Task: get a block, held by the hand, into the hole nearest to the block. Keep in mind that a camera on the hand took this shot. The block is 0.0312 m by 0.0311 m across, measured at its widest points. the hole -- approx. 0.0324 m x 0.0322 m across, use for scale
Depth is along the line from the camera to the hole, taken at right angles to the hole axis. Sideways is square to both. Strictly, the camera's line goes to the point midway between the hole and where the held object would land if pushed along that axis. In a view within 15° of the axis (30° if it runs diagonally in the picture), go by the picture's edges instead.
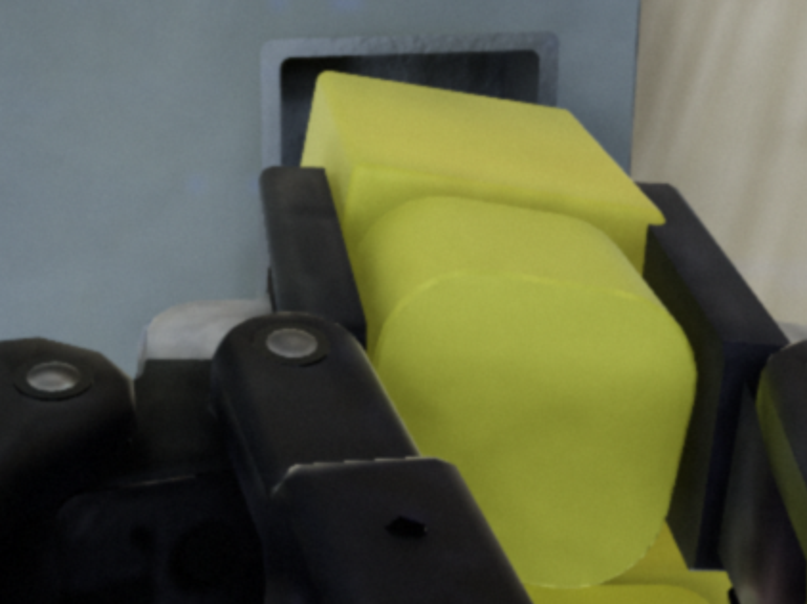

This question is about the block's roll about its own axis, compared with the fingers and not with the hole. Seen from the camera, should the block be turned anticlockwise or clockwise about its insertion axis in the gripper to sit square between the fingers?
Anticlockwise
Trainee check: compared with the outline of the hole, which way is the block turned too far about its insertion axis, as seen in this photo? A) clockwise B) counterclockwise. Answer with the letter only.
A
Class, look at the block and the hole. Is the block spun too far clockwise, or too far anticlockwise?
clockwise
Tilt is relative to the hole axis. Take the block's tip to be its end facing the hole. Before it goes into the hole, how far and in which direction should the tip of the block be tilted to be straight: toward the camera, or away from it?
7° toward the camera
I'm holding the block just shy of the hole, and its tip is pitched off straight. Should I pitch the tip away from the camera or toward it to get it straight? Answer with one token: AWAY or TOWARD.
TOWARD
